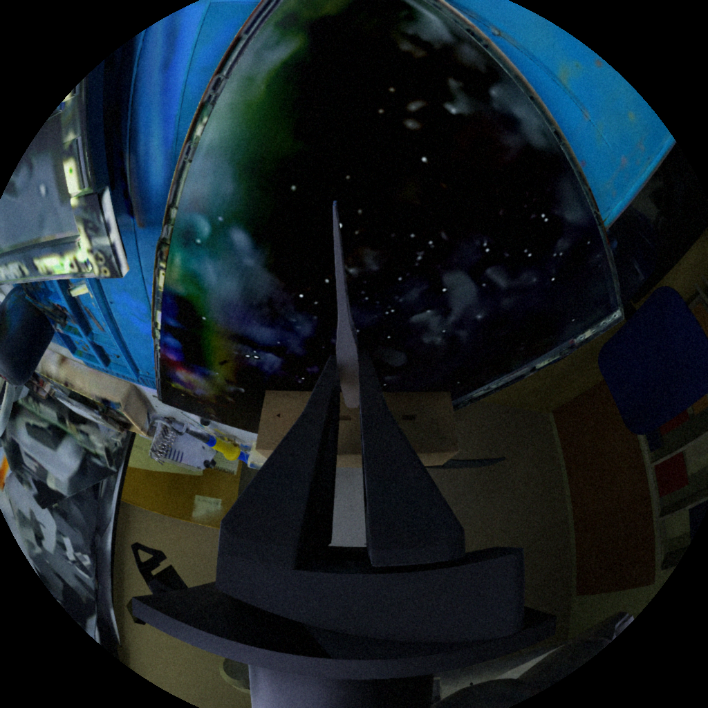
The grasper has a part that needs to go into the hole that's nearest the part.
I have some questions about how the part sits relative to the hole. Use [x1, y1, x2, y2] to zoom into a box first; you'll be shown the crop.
[300, 340, 400, 440]
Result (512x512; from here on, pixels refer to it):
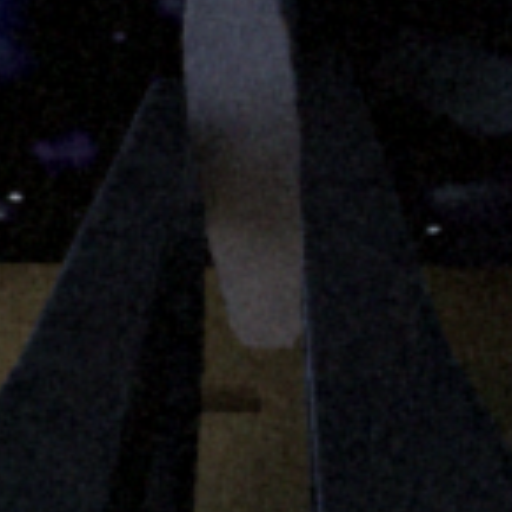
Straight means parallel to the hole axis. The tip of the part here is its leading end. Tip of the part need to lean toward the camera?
Yes
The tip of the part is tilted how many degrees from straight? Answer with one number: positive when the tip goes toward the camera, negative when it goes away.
-6°
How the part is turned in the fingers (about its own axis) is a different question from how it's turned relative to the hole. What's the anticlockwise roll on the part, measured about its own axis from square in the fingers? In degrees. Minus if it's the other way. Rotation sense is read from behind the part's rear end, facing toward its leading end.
0
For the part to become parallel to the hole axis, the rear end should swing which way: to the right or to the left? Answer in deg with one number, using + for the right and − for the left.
1
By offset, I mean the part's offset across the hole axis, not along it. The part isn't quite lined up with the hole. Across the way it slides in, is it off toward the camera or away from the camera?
away
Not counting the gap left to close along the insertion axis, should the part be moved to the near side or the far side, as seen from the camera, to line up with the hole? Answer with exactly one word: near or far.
near
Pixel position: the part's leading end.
(268, 337)
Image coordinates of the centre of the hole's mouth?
(220, 398)
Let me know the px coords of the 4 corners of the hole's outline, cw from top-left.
(182, 383), (260, 384), (259, 413), (180, 412)
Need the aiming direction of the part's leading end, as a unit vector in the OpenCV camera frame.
[0.03, 0.49, 0.87]
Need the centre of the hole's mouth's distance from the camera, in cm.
16.5 cm
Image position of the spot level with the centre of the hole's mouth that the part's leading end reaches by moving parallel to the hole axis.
(270, 373)
